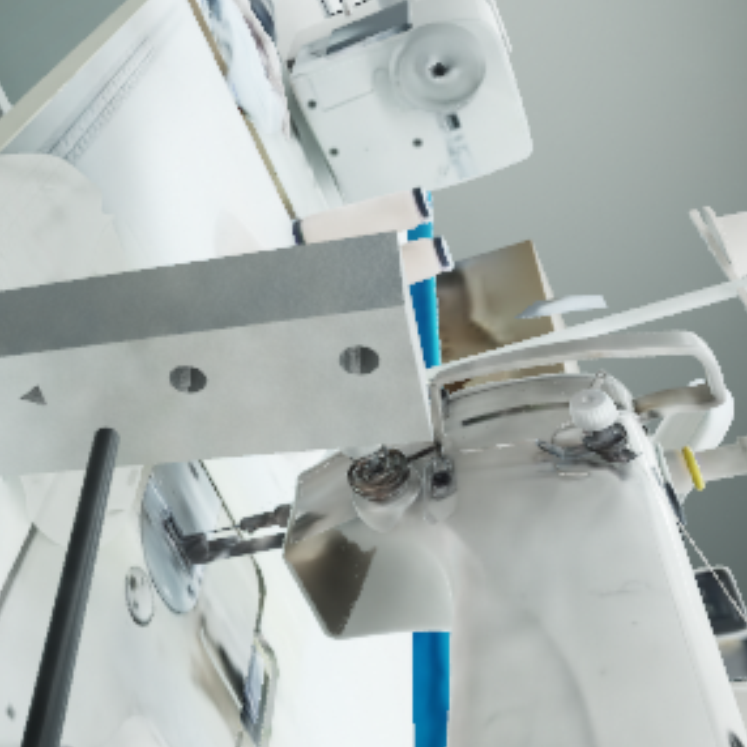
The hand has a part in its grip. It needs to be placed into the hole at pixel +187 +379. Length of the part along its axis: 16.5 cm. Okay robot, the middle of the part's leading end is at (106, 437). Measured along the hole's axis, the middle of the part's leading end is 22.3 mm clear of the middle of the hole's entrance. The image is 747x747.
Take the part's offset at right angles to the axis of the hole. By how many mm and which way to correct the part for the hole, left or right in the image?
18.9 mm right
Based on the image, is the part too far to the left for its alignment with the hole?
Yes
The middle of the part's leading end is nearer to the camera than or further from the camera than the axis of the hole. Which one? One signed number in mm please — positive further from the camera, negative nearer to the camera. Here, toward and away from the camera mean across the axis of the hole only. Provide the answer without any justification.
5.7
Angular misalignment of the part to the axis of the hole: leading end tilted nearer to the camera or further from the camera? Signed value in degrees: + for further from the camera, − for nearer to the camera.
13
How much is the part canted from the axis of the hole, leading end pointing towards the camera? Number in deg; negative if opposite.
-13
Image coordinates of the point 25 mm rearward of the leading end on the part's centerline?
(94, 497)
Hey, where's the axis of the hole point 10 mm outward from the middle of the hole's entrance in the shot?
(183, 405)
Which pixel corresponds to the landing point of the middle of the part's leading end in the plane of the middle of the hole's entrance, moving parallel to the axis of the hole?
(120, 380)
